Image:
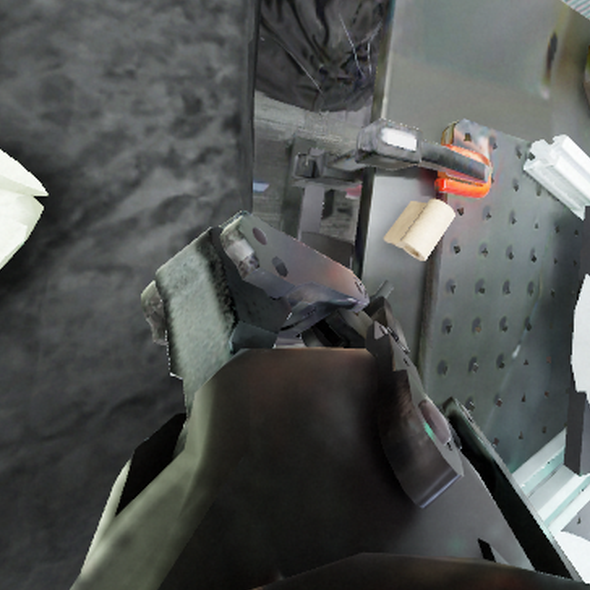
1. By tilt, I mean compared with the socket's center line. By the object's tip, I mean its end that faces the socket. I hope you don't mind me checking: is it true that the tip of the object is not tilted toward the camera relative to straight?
Yes
